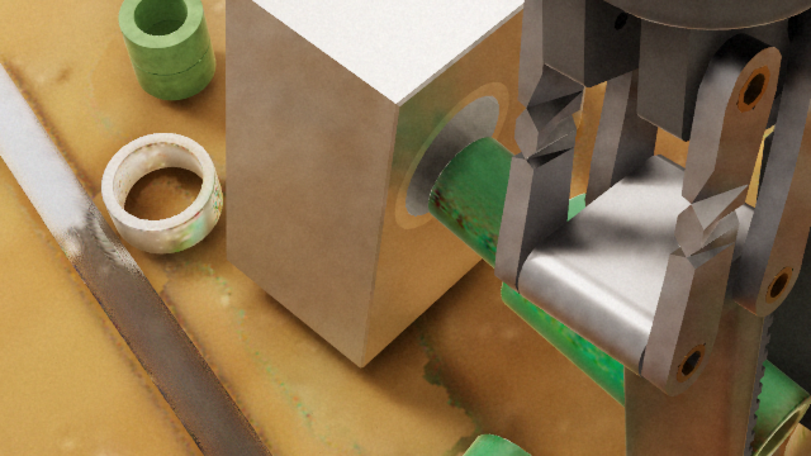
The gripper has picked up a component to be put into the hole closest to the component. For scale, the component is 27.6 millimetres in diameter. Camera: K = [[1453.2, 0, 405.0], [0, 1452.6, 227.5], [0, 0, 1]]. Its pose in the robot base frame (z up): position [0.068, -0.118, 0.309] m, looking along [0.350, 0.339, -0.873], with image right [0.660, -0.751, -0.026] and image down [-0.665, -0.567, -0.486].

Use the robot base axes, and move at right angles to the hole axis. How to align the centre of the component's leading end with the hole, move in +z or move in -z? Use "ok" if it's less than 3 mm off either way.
+z
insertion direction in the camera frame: [-0.75, -0.57, 0.34]
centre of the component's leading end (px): (462, 176)
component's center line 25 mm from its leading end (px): (552, 251)

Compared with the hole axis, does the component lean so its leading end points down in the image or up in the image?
up
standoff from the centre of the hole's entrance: 3 mm
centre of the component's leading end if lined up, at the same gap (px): (463, 164)

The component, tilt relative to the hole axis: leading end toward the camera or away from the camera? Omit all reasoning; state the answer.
away
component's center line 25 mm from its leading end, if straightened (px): (559, 246)

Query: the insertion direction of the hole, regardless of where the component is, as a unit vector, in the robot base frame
[0.00, 1.00, 0.00]
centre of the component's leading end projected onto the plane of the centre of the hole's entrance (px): (452, 168)
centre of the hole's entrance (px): (453, 156)
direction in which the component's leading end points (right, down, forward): [-0.69, -0.60, 0.40]

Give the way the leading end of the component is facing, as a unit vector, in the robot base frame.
[0.08, 1.00, -0.03]

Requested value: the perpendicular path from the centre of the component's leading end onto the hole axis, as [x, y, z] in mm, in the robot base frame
[0.3, 0.0, 4.3]

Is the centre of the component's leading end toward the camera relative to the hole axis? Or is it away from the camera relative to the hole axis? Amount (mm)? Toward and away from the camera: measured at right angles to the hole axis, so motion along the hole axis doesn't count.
away, 4 mm

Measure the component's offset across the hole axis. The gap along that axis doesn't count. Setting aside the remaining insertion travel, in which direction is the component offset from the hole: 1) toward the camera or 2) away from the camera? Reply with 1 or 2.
2
